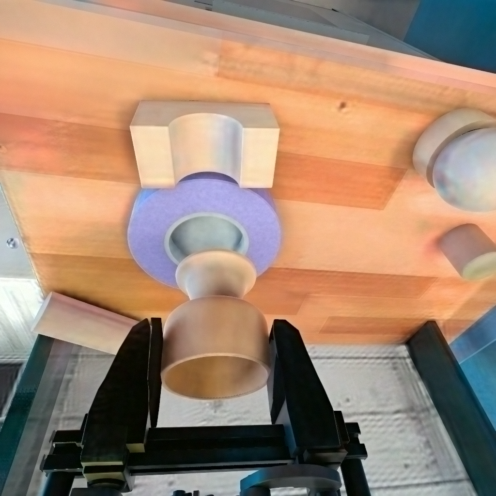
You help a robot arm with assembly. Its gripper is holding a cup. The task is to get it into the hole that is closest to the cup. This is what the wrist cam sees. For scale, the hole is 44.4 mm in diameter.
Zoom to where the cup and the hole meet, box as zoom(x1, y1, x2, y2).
zoom(50, 110, 330, 390)
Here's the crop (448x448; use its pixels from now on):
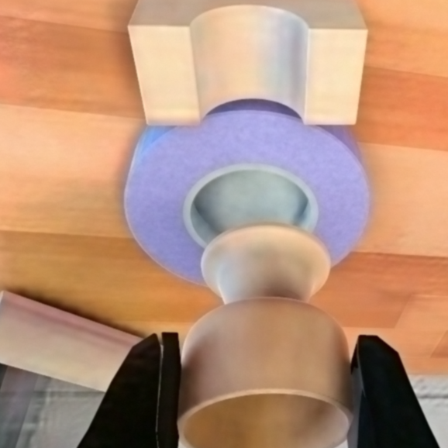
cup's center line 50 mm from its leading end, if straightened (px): (272, 408)
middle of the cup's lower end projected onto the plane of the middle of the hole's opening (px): (264, 213)
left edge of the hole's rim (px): (190, 218)
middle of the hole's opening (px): (251, 216)
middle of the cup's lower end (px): (266, 265)
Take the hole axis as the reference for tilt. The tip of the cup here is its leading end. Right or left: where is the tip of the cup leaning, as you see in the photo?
right
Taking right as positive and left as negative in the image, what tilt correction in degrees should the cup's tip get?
-2°
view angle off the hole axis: 43°
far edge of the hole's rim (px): (253, 257)
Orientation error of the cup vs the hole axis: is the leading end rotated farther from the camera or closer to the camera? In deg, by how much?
closer, 1°
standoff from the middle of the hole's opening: 0.026 m
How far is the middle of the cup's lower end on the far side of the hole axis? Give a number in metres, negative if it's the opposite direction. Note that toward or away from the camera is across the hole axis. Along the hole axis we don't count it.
-0.002
